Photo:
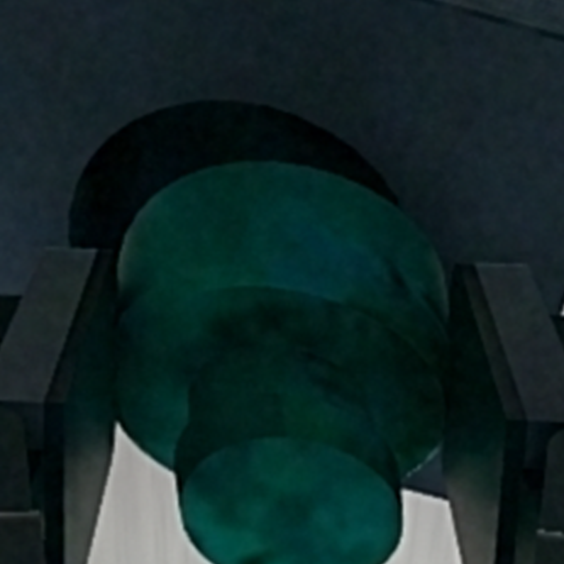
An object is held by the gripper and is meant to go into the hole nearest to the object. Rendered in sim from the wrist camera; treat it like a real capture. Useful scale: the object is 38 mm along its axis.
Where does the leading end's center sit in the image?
(283, 281)
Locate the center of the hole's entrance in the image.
(241, 244)
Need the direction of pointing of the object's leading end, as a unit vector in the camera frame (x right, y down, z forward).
[0.01, -0.52, 0.86]
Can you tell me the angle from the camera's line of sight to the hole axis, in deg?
20.5°
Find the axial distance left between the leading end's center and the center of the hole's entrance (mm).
5.8 mm
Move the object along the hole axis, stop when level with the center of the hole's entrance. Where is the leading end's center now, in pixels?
(282, 262)
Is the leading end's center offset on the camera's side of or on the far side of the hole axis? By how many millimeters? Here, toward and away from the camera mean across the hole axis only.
far side, 2.0 mm
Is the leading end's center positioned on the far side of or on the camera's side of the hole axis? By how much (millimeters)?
far side, 2.0 mm
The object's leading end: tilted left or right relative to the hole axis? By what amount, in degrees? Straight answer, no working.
left, 0.7°
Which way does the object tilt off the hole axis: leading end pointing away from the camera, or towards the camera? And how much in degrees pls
towards, 12.9°
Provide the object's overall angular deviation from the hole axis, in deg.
12.9°
